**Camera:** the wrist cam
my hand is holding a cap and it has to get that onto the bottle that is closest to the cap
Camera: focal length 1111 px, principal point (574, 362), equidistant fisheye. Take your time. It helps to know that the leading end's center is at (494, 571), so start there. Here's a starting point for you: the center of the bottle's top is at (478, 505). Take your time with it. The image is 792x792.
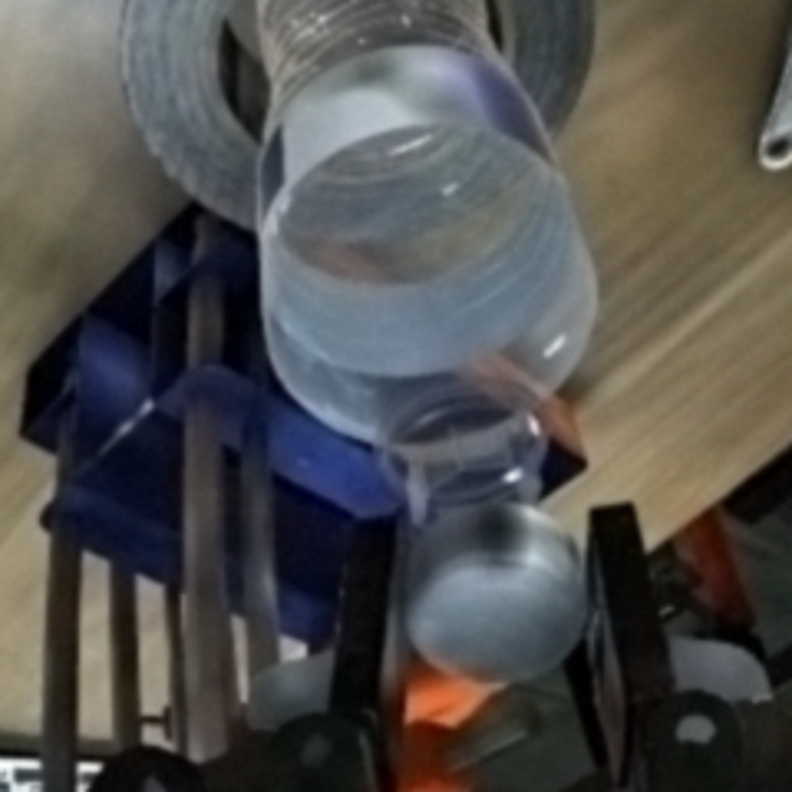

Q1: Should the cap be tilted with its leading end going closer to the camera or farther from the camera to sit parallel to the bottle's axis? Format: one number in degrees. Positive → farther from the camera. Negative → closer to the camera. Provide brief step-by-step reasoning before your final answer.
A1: If it were straight, the cap would be seen about 57° from end-on
It's seen about 41° from end-on
Its back end leans 57 - 41 = 16° closer to the camera, so its leading end points farther from the camera
So: -16
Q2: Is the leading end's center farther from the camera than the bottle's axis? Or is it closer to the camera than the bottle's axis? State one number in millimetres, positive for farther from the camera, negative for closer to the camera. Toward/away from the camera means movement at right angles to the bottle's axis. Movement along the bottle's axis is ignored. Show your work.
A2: Leading end at (494, 571), bottle at (478, 505)
Gap along the axis ≈ 15.5 mm
Pushed straight on, it lands at (474, 492)
Its miss has a component of 13.1 px closer to the camera
Scale that way ≈ 3.75 px/mm
Offset = 13.1 / 3.75 = 3.5 mm
So: -3.5
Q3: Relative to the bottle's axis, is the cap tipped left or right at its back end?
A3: left
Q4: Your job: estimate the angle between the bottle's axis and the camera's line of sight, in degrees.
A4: 53
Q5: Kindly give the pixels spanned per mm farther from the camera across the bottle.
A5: 3.7
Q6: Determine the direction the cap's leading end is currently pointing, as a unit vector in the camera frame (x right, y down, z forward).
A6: [-0.09, -0.51, 0.86]
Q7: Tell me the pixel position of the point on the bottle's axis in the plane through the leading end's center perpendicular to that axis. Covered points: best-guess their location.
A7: (499, 583)
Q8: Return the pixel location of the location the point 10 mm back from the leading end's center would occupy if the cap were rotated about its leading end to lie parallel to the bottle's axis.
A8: (509, 626)
